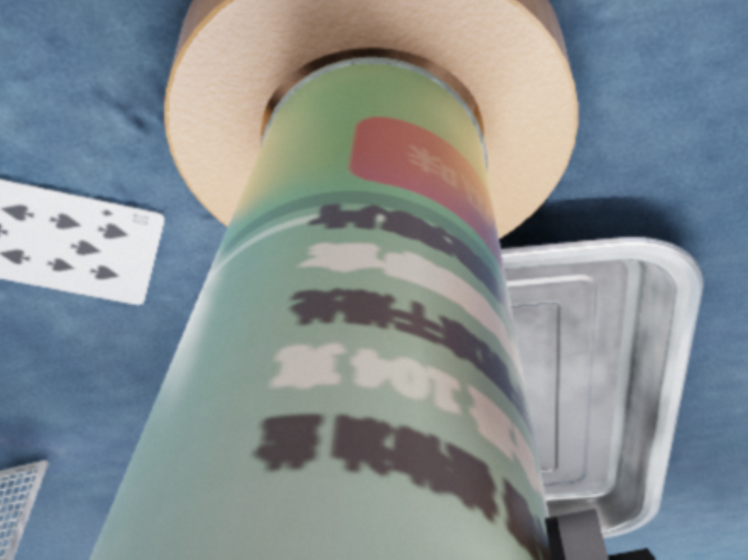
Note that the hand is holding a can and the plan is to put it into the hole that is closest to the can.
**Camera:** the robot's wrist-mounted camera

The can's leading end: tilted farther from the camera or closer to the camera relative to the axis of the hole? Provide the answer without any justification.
farther
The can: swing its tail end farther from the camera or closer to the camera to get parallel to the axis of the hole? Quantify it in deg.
farther, 20°
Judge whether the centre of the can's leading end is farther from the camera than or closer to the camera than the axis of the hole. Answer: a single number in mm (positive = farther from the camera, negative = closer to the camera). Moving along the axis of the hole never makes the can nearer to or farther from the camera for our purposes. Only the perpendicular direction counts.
-1
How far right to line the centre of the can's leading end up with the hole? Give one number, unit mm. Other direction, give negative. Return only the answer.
0
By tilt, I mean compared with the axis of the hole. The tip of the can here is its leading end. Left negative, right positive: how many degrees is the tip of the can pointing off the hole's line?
2°
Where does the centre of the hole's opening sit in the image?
(373, 140)
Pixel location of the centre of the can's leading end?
(373, 167)
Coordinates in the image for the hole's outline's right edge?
(483, 140)
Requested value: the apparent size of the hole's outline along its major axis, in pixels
223 px
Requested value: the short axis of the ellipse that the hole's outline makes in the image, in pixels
169 px
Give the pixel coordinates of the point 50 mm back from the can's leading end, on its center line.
(365, 242)
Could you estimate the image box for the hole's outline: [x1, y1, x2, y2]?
[260, 48, 483, 217]
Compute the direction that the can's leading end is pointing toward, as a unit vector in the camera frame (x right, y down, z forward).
[0.01, -0.45, 0.89]
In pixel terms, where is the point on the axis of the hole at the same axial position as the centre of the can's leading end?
(373, 170)
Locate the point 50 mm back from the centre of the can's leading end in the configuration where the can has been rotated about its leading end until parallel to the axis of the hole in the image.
(374, 295)
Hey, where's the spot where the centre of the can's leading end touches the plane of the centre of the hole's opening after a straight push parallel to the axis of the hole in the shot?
(373, 138)
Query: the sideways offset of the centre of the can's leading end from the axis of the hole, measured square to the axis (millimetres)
1 mm
